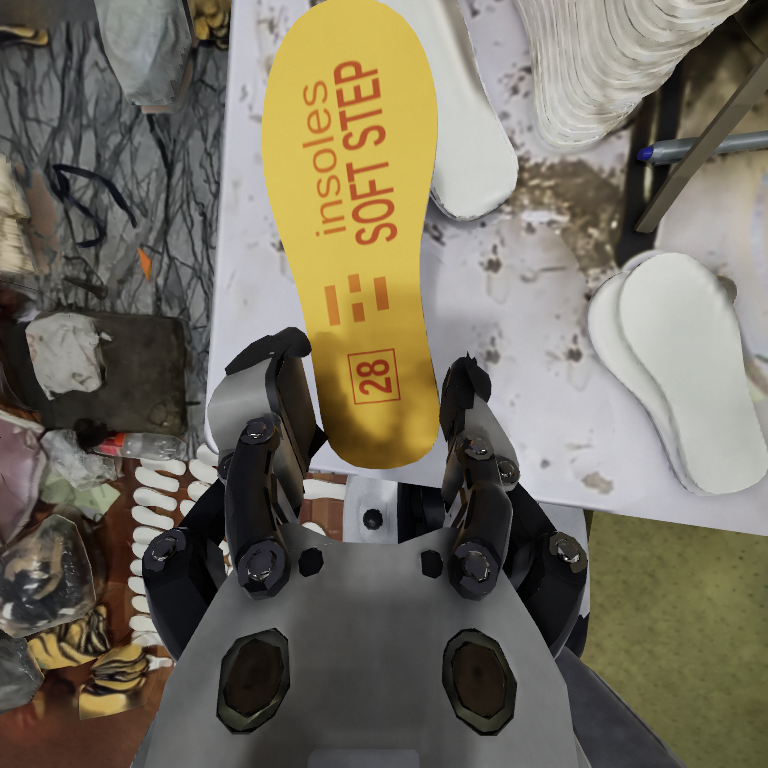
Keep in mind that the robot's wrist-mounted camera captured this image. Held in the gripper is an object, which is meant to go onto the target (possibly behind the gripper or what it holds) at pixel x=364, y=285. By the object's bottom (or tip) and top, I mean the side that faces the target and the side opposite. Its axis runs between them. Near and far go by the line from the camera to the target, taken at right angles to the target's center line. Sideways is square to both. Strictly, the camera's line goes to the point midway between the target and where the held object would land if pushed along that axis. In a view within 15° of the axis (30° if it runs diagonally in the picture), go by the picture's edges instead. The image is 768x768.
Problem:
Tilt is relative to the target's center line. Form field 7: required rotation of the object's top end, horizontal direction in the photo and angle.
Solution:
Right, 6°
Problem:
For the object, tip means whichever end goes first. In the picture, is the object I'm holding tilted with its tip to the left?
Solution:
No
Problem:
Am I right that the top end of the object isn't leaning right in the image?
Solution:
Yes
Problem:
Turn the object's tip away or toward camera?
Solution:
toward
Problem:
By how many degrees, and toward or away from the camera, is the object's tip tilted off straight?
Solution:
2 degrees, away from the camera.
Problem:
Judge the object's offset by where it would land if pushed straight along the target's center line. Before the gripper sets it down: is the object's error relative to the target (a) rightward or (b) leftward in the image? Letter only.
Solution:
a
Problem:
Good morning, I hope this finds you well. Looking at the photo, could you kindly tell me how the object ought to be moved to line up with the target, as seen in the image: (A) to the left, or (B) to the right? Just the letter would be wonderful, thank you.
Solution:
A
